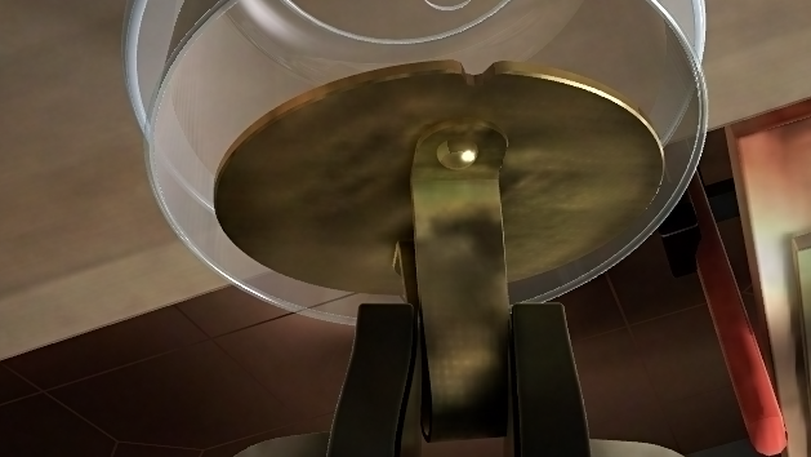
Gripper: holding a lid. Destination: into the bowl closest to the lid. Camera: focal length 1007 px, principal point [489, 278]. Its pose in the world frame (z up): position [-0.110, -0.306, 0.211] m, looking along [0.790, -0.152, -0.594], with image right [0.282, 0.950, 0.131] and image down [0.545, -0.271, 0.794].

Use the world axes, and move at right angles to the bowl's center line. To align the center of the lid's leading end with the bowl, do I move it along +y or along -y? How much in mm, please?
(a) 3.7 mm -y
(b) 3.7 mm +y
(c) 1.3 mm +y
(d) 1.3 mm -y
a
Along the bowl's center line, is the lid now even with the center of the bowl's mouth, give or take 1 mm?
No
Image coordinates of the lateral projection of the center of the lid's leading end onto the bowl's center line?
[447, 256]
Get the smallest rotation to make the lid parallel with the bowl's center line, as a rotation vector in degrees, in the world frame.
[-4, -12, 0]
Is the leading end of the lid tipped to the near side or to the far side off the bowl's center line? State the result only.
Near side
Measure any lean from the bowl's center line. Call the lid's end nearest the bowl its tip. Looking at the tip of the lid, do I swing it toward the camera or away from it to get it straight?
Away
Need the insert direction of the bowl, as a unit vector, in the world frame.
[0.00, 0.00, -1.00]
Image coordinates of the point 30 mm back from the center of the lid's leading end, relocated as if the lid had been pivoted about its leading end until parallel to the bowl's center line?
[468, 384]
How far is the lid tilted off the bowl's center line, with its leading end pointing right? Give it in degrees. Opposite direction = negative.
1
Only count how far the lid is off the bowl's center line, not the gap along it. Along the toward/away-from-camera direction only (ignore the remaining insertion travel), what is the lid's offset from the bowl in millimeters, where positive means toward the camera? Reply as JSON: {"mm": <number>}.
{"mm": 13.6}
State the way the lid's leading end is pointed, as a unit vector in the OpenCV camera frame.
[-0.12, -0.90, 0.41]
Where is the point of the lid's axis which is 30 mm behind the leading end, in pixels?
[466, 406]
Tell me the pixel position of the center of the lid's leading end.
[442, 194]
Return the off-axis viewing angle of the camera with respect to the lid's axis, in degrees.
61 deg
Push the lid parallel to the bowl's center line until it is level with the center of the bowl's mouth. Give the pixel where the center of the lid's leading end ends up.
[430, 106]
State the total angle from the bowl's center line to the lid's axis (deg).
12 deg
